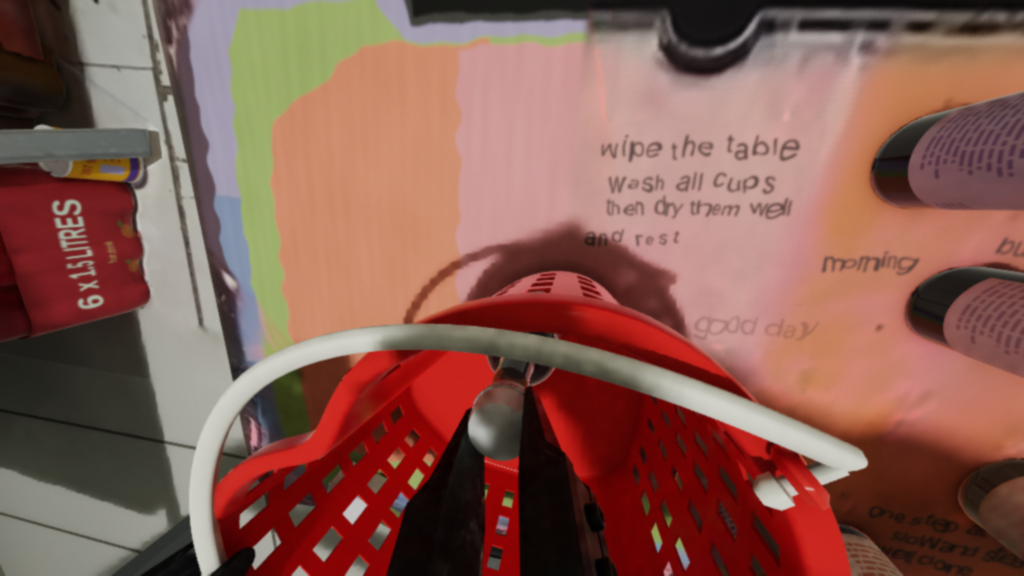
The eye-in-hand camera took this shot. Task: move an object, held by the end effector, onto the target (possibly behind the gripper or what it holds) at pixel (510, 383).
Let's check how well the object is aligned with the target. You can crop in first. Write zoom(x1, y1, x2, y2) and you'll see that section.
zoom(450, 330, 580, 460)
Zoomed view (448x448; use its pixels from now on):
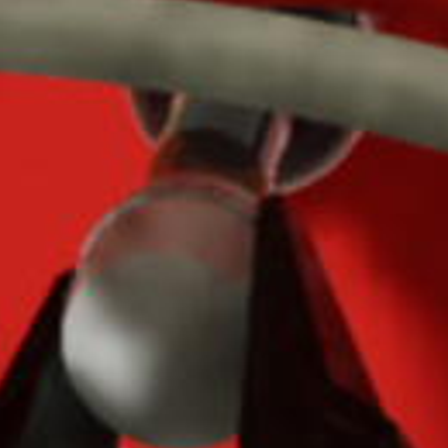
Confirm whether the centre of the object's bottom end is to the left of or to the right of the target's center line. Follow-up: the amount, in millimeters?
Right, 1.8 mm
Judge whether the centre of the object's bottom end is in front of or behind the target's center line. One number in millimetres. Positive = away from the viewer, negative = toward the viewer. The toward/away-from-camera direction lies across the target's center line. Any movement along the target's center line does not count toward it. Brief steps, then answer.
Leading end at [197, 264], target at [206, 184]
Gap along the axis ≈ 10.9 mm
Pushed straight on, it lands at [216, 205]
Its miss has a component of 16.5 px away from the viewer
Scale that way ≈ 7.45 px/mm
Offset = 16.5 / 7.45 = 2.2 mm
=> 2.2
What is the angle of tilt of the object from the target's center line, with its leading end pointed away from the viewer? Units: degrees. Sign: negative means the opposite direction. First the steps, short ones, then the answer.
Leading end at [197, 264]
10 mm back along its center line: [178, 320]
If it were straight, that would be at [176, 328]
The difference has a component of 7.7 px toward the viewer
At about 8.5 px/mm, that's 7.7 / 8.5 = 0.9 mm
Its rear end leans asin(0.9 / 10) = 5° that way, so its leading end points away from the viewer
=> 5
